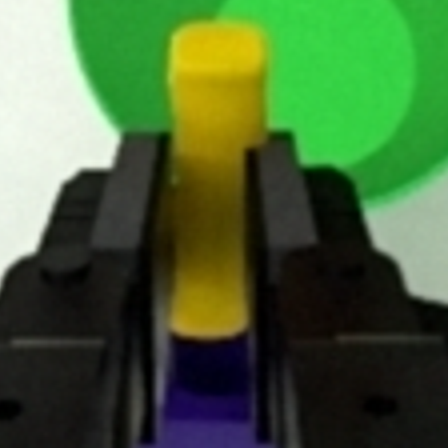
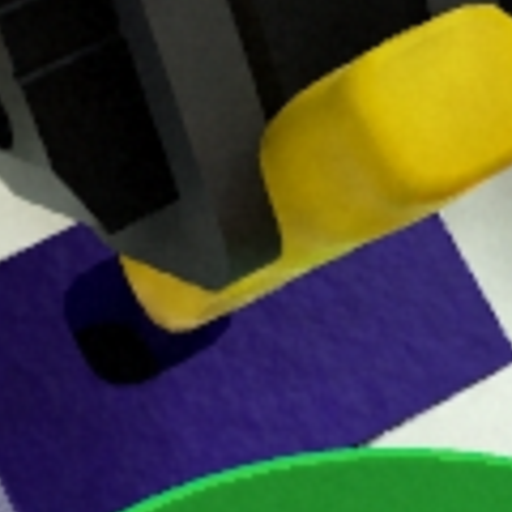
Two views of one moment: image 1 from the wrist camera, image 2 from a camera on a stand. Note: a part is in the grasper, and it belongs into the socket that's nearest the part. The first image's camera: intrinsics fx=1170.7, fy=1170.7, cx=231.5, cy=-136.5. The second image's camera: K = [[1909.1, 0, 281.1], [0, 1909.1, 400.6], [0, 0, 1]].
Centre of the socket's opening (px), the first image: (213, 361)
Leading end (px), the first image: (207, 313)
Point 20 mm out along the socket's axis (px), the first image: (220, 288)
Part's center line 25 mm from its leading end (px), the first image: (212, 194)
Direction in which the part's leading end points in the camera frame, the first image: [-0.04, 0.85, 0.53]
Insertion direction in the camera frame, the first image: [-0.06, 0.78, 0.62]
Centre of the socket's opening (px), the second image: (147, 309)
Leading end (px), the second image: (195, 261)
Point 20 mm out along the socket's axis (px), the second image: (195, 245)
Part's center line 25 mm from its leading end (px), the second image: (299, 193)
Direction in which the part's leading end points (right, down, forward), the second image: [-0.32, 0.11, 0.94]
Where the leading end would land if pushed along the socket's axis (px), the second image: (163, 302)
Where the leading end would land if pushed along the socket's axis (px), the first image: (203, 360)
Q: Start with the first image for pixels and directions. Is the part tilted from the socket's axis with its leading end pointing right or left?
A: Right
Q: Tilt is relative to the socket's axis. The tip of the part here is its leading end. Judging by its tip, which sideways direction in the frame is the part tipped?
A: Right
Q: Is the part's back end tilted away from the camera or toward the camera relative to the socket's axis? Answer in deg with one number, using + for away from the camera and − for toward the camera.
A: 6
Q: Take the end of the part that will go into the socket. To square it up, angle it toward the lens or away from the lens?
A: Away from the lens
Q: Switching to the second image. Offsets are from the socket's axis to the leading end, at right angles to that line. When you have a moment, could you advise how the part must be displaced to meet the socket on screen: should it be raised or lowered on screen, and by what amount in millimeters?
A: Lowered, 0.7 mm
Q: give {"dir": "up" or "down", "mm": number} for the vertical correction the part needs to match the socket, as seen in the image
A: {"dir": "down", "mm": 0.7}
